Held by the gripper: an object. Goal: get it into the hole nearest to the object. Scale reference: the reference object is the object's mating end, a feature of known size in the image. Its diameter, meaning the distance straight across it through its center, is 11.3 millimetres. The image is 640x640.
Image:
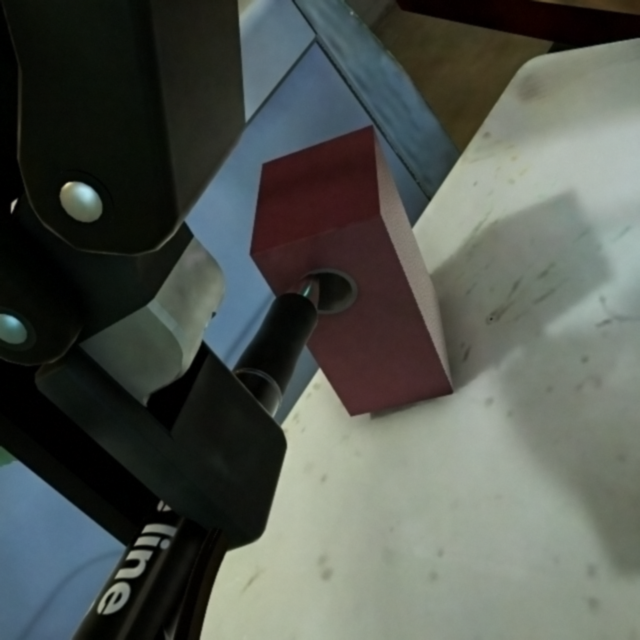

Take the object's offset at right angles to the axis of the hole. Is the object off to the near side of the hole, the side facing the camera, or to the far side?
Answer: near
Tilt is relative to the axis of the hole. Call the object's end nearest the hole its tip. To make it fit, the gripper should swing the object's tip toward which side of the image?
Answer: Left
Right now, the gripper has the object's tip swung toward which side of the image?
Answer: Right
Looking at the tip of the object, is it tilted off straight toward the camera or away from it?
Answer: Away
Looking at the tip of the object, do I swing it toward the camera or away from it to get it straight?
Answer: Toward
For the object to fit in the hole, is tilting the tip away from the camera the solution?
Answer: No
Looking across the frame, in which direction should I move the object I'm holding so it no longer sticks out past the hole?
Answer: To the right.
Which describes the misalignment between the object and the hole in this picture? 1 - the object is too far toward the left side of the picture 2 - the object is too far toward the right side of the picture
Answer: 1
